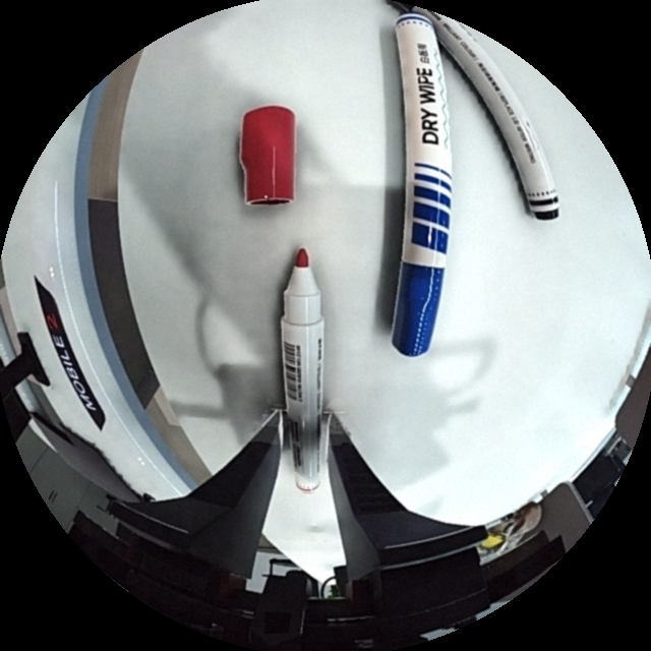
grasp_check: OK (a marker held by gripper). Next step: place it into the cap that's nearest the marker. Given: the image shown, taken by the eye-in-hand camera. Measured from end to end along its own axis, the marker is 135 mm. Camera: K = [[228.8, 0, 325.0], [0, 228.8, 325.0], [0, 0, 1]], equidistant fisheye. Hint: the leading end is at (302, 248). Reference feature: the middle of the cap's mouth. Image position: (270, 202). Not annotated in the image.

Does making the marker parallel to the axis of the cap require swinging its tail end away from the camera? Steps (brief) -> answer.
If it were straight, the marker would be seen about 95° from end-on
It's seen about 93° from end-on
Its tail end leans 95 - 93 = 2° toward the camera, so its leading end points away from the camera
Answer: Yes

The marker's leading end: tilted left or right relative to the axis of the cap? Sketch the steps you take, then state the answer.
Leading end at (302, 248)
50 mm back along its center line: (303, 381)
If it were straight, that would be at (306, 378)
The difference has a component of 3.9 px left
At about 2.51 px/mm, that's 3.9 / 2.51 = 1.6 mm
Its tail end leans asin(1.6 / 50) = 2° that way, so its leading end points right
Answer: Right

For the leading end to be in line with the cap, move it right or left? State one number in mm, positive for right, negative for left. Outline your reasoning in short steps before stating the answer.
Leading end at (302, 248), cap at (270, 202)
Gap along the axis ≈ 15.1 mm
Pushed straight in, it lands at (302, 201)
Its miss has a component of 32.3 px right
Scale that way ≈ 3.27 px/mm
Offset = 32.3 / 3.27 = 9.9 mm
Answer: -9.9
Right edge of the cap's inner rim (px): (290, 201)
